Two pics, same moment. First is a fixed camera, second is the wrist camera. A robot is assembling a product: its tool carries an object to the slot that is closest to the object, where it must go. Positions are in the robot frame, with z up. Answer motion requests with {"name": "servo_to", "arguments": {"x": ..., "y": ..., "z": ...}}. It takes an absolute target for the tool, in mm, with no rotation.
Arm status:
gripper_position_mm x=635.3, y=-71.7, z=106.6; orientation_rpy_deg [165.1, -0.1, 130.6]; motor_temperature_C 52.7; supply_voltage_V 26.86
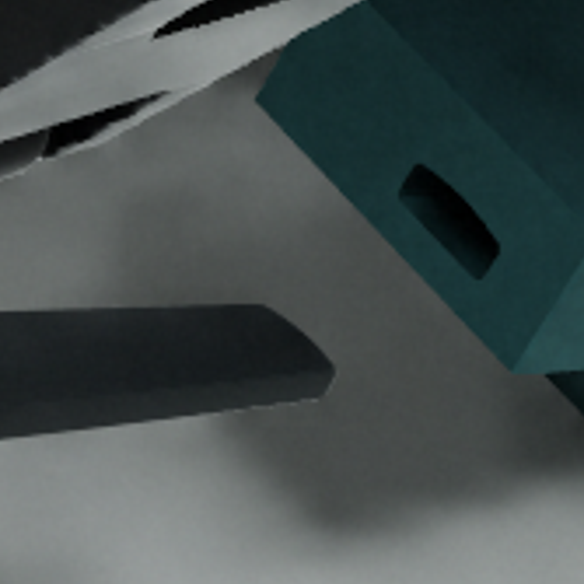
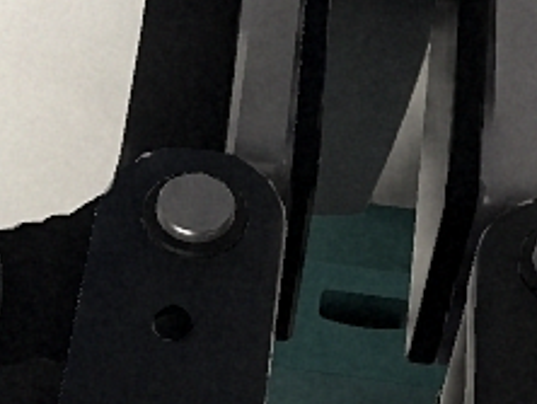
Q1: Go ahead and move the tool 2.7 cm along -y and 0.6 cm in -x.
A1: {"name": "servo_to", "arguments": {"x": 629.3, "y": -98.7, "z": 106.6}}
